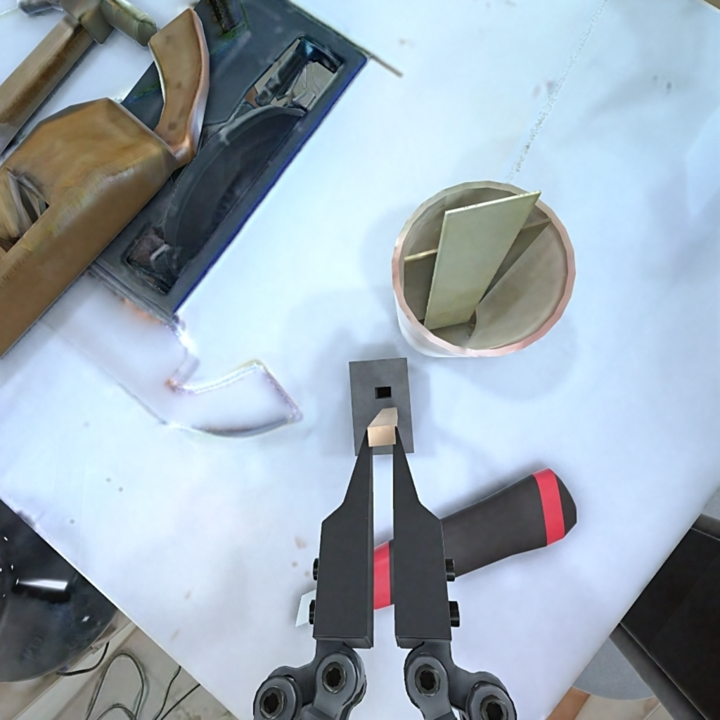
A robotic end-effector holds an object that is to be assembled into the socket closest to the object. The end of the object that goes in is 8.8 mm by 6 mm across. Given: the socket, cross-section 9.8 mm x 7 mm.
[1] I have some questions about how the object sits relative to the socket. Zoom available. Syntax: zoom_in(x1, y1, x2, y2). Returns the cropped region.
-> zoom_in(330, 360, 430, 460)
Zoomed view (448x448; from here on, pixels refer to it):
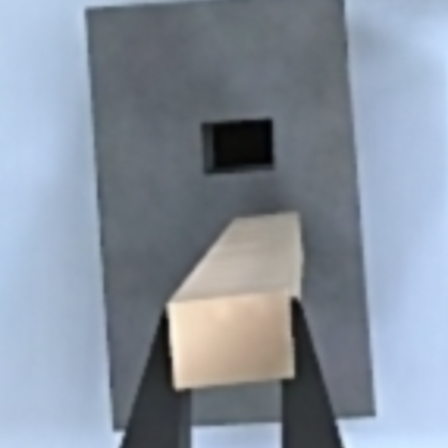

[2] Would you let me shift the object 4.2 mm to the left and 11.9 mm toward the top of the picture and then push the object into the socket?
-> No. Turn the object 3° clockwise, as seen from its rear end. Then make that move, and push it straight in.

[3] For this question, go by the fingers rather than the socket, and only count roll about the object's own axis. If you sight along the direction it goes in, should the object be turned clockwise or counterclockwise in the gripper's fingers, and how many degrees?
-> Clockwise, 5 degrees
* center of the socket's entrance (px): [237, 146]
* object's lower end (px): [268, 237]
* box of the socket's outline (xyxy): [199, 117, 275, 175]
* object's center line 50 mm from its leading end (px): [255, 268]
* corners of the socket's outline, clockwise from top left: [199, 122], [272, 117], [275, 170], [203, 175]
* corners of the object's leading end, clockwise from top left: [233, 218], [298, 211], [303, 256], [239, 264]
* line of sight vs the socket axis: 2°
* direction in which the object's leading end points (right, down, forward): [0.10, 0.07, 0.99]

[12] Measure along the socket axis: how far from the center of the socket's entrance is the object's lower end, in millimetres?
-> Can't tell exactly from nearly end-on: probably 0 to 21 mm. A look from the side would settle it.
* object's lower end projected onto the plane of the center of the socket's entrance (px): [268, 236]
